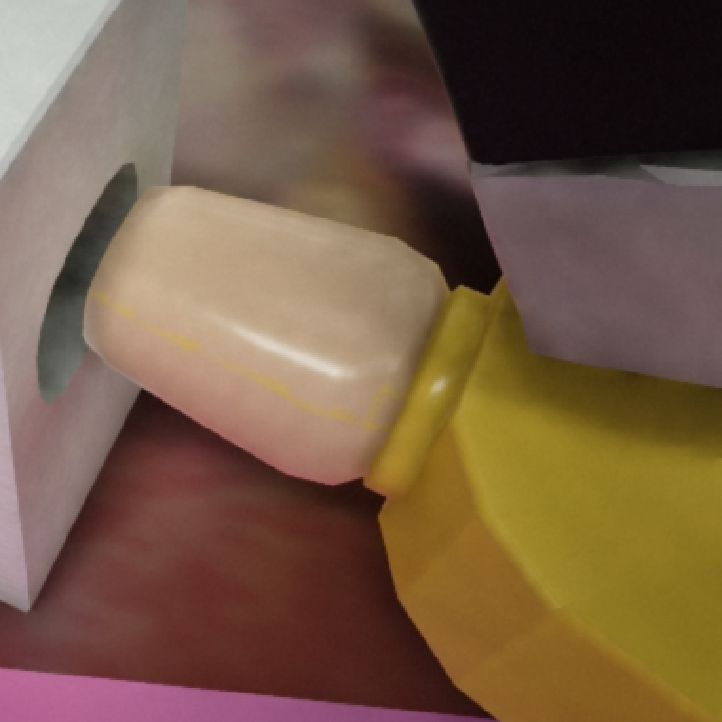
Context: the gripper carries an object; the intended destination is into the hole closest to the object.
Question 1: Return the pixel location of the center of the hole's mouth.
[90, 284]
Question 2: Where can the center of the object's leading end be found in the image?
[112, 261]
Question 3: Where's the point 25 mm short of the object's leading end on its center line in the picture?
[314, 346]
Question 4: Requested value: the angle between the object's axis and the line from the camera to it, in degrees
77
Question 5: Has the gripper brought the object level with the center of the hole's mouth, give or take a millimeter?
yes
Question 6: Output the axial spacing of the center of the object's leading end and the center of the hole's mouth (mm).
0.8
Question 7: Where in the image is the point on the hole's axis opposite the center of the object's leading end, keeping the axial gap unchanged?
[96, 287]
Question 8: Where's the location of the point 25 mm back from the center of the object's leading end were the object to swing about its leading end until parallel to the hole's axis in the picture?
[320, 331]
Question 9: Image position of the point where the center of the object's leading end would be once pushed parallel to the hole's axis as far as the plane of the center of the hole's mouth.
[105, 259]
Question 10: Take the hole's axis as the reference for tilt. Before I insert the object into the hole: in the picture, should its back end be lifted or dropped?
Lifted
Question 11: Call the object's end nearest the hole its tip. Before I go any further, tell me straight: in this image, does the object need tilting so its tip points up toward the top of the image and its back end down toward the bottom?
No
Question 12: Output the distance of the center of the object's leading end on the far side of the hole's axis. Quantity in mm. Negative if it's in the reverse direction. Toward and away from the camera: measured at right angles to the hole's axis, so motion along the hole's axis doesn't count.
3.1
